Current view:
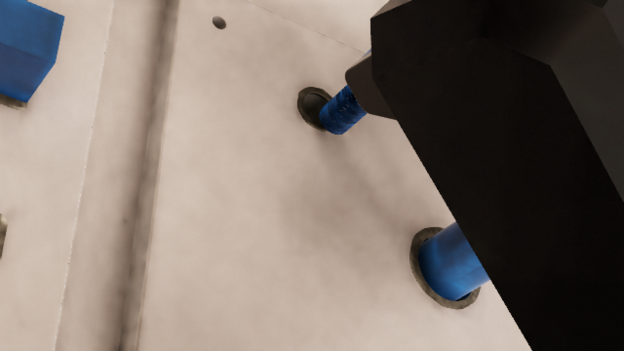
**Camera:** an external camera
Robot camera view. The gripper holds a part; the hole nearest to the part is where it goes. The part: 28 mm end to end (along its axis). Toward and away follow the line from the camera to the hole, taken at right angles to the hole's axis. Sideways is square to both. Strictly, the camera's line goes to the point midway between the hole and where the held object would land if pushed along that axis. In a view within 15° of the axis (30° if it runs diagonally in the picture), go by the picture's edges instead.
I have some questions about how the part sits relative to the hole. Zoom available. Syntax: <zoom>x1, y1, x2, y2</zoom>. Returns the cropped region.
<zoom>280, 70, 390, 180</zoom>
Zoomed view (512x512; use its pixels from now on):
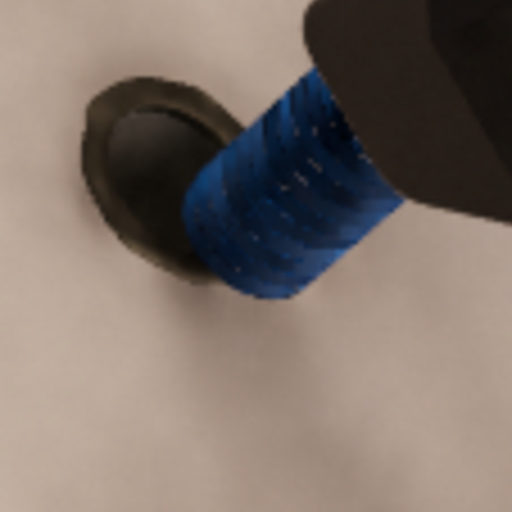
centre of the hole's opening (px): (180, 179)
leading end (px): (248, 233)
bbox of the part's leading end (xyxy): [181, 164, 314, 302]
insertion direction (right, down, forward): [-0.54, 0.45, 0.71]
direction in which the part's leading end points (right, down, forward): [-0.53, 0.46, 0.71]
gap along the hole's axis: 2.3 mm
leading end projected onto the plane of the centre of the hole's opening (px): (224, 254)
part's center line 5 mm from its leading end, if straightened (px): (302, 185)

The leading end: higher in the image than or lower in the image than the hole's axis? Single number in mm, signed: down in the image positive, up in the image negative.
+4.4

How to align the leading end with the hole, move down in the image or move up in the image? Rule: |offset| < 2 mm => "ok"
up
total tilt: 1 degree
